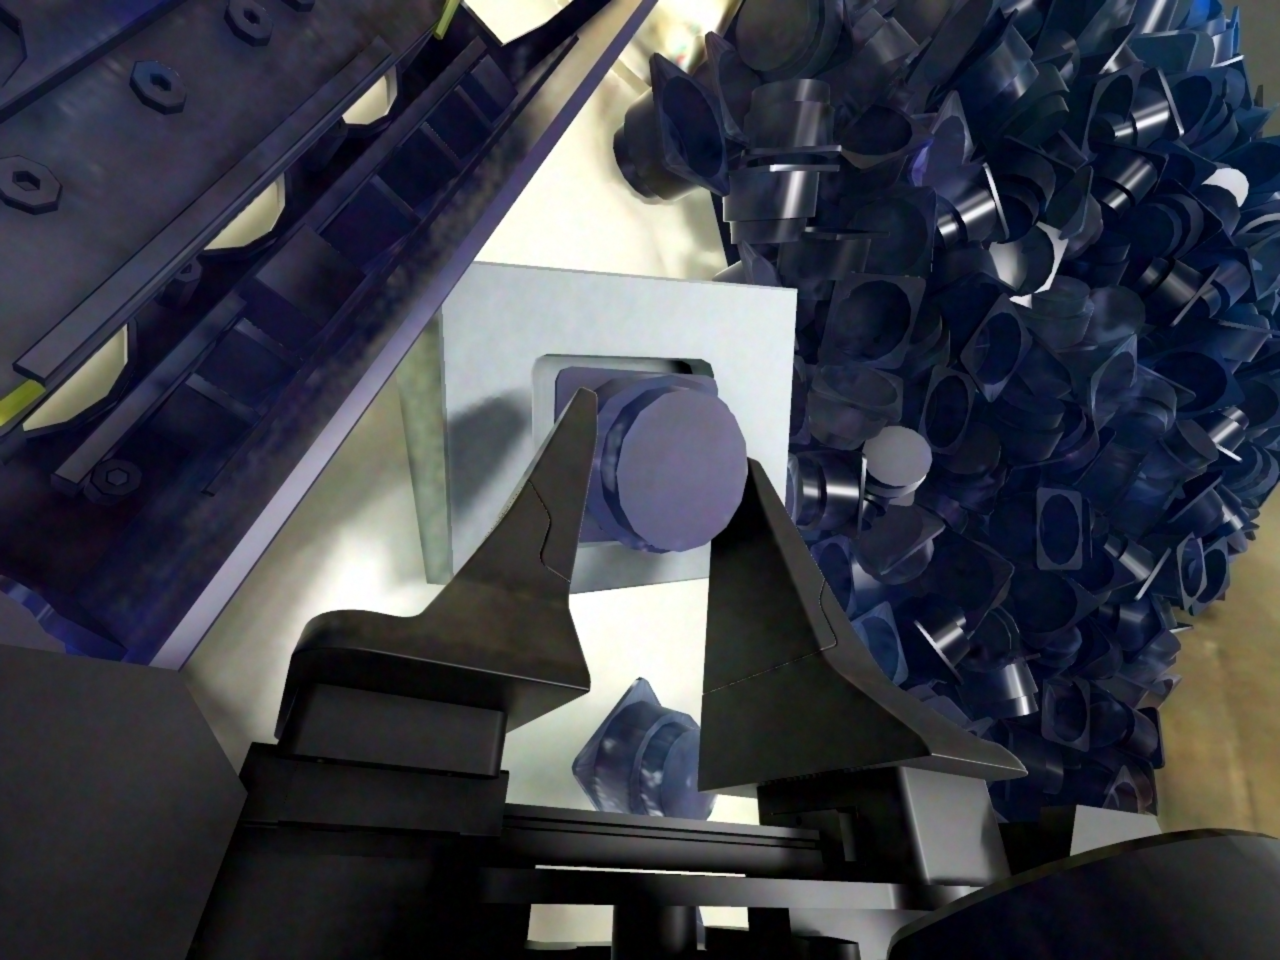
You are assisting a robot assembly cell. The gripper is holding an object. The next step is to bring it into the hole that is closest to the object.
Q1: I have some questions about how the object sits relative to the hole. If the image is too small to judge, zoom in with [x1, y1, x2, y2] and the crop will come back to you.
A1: [440, 340, 850, 750]
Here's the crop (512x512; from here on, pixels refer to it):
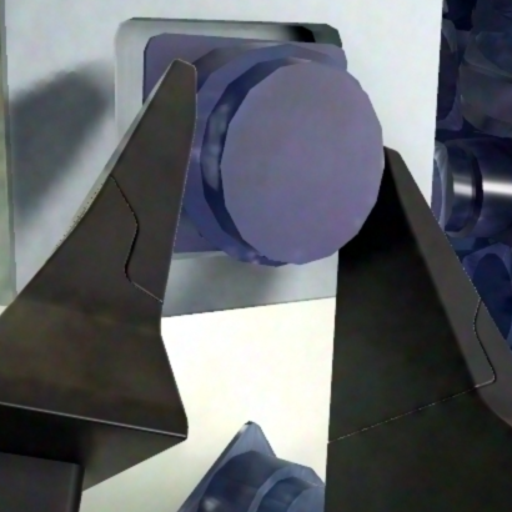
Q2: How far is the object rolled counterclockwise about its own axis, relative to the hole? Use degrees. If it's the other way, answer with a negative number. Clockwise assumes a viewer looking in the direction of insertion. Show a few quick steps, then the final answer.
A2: Across its leading end, its midline runs from (239, 247) to (249, 39)
Matched to the hole, that would run from (243, 246) to (245, 38)
So it's rolled about 2° clockwise
Answer: -2
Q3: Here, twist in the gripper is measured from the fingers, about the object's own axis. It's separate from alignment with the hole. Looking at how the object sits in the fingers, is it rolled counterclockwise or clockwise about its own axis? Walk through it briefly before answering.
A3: Across its leading end, its midline runs from (239, 247) to (249, 39)
Square in the fingers, that would run from (208, 243) to (280, 46)
So it's rolled about 19° counterclockwise
Answer: counterclockwise
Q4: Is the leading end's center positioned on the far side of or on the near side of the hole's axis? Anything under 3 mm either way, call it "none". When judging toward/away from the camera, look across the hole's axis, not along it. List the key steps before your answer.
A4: Leading end at (244, 145), hole at (233, 140)
Gap along the axis ≈ 1.0 mm
Pushed straight in, it lands at (242, 144)
Its miss has a component of 9.7 px to the far side
Scale that way ≈ 4.53 px/mm
Offset = 9.7 / 4.53 = 2.1 mm
Answer: none
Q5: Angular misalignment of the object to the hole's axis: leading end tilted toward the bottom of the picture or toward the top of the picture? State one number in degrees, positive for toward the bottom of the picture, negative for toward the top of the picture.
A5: 1
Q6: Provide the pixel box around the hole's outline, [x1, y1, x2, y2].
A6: [113, 16, 342, 265]
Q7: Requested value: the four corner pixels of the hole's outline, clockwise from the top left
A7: (113, 16), (342, 24), (335, 245), (117, 265)
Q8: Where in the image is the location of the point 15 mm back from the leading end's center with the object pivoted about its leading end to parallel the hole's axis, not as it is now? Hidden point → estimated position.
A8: (272, 155)
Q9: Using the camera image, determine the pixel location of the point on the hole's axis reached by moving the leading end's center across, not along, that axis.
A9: (235, 141)
